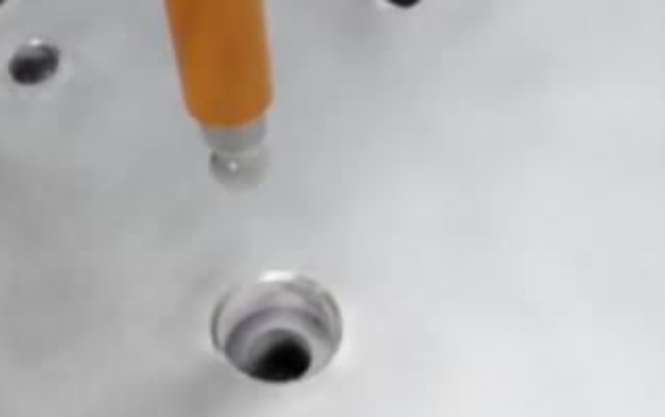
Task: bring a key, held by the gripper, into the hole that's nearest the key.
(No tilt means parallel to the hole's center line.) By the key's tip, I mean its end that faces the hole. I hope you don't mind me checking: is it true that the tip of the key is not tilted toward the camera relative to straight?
No
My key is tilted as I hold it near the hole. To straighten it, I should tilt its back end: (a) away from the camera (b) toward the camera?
b
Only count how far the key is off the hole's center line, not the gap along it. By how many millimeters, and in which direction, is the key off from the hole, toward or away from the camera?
4.9 mm away from the camera
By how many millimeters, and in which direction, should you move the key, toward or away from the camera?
4.9 mm toward the camera
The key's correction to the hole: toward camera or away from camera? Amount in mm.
Toward camera, 4.9 mm.
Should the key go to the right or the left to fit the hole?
It should go to the right.
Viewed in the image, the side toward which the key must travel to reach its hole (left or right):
Right
